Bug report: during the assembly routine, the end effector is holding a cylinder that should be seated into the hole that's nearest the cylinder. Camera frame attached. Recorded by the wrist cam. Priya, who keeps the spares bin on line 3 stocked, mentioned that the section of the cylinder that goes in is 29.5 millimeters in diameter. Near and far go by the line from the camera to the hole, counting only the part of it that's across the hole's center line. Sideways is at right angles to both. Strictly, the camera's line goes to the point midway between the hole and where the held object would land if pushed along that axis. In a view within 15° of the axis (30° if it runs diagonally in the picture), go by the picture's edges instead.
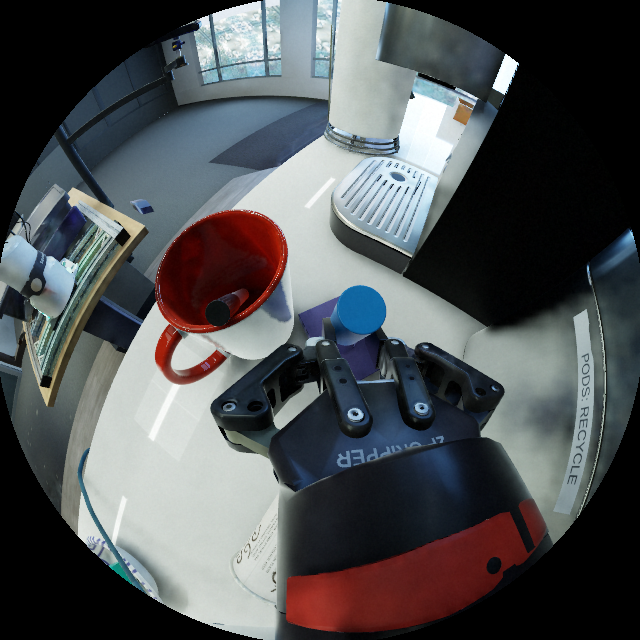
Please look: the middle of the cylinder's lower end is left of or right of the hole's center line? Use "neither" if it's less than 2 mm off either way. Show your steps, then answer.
Lower end at [345, 327], hole at [340, 337]
Gap along the axis ≈ 22.4 mm
Pushed straight in, it lands at [341, 335]
Its miss has a component of 0.6 px right
Scale that way ≈ 1.09 px/mm
Offset = 0.6 / 1.09 = 0.6 mm
Answer: neither
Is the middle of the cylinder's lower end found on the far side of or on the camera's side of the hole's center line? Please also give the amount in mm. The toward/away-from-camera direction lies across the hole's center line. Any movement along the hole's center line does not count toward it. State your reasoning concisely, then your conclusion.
Lower end at [345, 327], hole at [340, 337]
Gap along the axis ≈ 22.4 mm
Pushed straight in, it lands at [341, 335]
Its miss has a component of 2.9 px away from the camera
Scale that way ≈ 1.04 px/mm
Offset = 2.9 / 1.04 = 2.8 mm
Answer: 2.8 mm to the far side
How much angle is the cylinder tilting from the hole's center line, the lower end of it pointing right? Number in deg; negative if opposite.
-4
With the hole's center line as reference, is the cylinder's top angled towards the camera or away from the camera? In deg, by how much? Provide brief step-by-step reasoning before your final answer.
If it were straight, the cylinder would be seen about 20° from end-on
It's seen about 14° from end-on
Its top leans 20 - 14 = 6° towards the camera, so its lower end points away from the camera
Answer: 6° towards
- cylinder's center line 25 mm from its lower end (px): [351, 321]
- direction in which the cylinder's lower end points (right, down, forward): [-0.05, 0.21, 0.98]
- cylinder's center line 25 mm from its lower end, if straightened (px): [350, 316]
